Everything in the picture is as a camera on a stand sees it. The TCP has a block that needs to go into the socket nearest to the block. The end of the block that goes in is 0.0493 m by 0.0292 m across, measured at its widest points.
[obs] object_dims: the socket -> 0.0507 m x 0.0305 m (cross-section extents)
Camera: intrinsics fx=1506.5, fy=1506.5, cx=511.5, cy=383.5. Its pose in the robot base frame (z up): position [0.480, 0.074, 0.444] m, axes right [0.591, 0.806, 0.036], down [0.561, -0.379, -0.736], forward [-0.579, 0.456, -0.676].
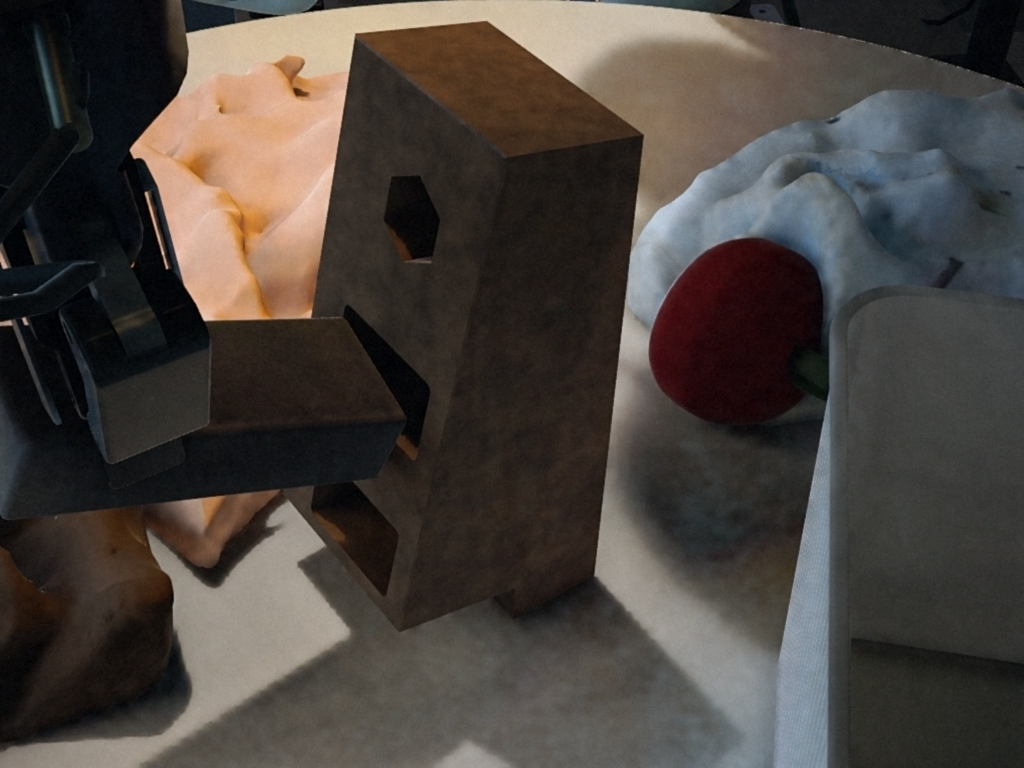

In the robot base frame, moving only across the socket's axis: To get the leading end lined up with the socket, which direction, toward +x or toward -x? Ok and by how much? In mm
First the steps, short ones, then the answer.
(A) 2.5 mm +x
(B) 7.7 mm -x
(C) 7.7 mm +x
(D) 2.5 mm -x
Move toward the bottom of the picture ≈ -3.6 mm, along [0.68, -0.15, -0.72]
Move further from the camera ≈ -6.8 mm, along [-0.73, -0.14, -0.67]
x: -3.6 × 0.68 + -6.8 × -0.73 = 2.5 mm
So: A
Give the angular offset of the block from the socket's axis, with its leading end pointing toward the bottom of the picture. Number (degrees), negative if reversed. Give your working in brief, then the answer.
Leading end at (362, 397)
50 mm back along its center line: (227, 406)
If it were straight, that would be at (226, 433)
The difference has a component of 25.9 px toward the top of the picture
At about 3.24 px/mm, that's 25.9 / 3.24 = 8.0 mm
Its tail end leans asin(8.0 / 50) = 9° that way, so its leading end points toward the bottom of the picture
So: 9
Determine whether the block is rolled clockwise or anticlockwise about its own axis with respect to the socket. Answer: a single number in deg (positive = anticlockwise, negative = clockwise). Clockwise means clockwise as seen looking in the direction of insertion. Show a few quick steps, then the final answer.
Across its leading end, its midline runs from (331, 346) to (395, 450)
Matched to the socket, that would run from (327, 356) to (399, 441)
So it's rolled about 10° clockwise
So: -10
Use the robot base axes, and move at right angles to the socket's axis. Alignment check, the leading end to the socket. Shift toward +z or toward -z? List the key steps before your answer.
Move toward the bottom of the picture ≈ -3.6 mm, along [0.68, -0.15, -0.72]
Move further from the camera ≈ -6.8 mm, along [-0.73, -0.14, -0.67]
z: -3.6 × -0.72 + -6.8 × -0.67 = 7.1 mm
So: +z
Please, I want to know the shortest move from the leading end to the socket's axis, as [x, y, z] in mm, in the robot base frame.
[2.5, 1.5, 7.1]
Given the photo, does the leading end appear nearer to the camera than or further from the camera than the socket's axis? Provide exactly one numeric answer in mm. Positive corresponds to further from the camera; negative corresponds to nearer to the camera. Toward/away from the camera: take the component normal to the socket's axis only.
6.8
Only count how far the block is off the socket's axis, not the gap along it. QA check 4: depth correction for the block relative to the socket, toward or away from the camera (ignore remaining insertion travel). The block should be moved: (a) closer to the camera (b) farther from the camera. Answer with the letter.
a
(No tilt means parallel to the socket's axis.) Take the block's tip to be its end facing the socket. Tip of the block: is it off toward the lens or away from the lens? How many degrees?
Away from the lens, 4°
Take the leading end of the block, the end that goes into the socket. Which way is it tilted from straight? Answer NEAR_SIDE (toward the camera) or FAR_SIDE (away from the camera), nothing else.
FAR_SIDE
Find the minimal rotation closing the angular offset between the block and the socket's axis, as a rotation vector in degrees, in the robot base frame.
[10, 1, 3]
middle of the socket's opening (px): (380, 381)
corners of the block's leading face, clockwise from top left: (346, 315), (412, 419), (378, 480), (316, 376)
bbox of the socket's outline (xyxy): [333, 301, 431, 463]
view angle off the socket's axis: 59°
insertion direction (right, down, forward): [0.78, -0.22, 0.59]
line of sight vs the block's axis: 56°
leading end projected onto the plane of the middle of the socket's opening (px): (372, 394)
